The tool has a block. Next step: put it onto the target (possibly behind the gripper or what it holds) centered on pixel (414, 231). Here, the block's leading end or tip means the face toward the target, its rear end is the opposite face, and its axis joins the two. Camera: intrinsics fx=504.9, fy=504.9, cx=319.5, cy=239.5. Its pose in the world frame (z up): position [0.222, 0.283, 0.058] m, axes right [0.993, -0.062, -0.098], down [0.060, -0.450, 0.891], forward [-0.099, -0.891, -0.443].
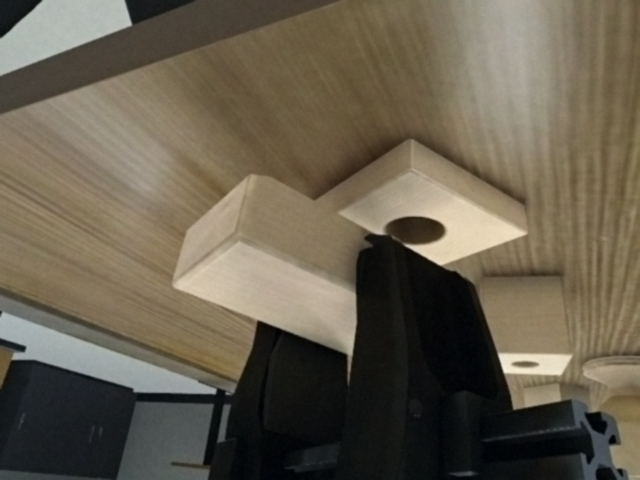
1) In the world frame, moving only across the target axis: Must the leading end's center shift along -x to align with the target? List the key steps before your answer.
Move right ≈ 21.6 mm, along [1.00, 0.01, 0.00]
Move farther from the camera ≈ 22.6 mm, along [0.01, -1.00, 0.00]
x: 21.6 × 1.0 + 22.6 × 0.01 = 21.8 mm
Answer: No

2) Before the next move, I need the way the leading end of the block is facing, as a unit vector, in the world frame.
[0.00, -0.11, -0.99]

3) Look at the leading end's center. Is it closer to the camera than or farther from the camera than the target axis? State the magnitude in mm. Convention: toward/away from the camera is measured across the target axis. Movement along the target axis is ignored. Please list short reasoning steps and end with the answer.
Leading end at (329, 253), target at (414, 231)
Gap along the axis ≈ 19.0 mm
Pushed straight on, it lands at (336, 186)
Its miss has a component of 41.9 px closer to the camera
Scale that way ≈ 1.86 px/mm
Offset = 41.9 / 1.86 = 22.5 mm
Answer: 22.5 mm closer

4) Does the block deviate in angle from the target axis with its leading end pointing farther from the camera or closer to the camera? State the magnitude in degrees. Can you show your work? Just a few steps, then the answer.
If it were straight, the block would be seen about 65° from end-on
It's seen about 59° from end-on
Its rear end leans 65 - 59 = 6° closer to the camera, so its leading end points farther from the camera
Answer: 6 deg farther

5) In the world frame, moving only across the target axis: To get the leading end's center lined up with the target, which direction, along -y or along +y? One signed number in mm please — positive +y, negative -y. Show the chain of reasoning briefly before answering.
Move right ≈ 21.6 mm, along [1.00, 0.01, 0.00]
Move farther from the camera ≈ 22.6 mm, along [0.01, -1.00, 0.00]
y: 21.6 × 0.01 + 22.6 × -1.0 = -22.4 mm
Answer: -22.4
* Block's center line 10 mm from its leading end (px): (325, 291)
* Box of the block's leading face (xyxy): [187, 164, 465, 312]
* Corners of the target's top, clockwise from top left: (306, 229), (409, 167), (531, 234), (418, 275)
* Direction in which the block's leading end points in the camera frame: [0.10, -0.84, 0.54]
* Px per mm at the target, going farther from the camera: 1.6
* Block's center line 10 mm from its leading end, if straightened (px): (326, 293)
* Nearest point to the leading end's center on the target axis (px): (413, 293)
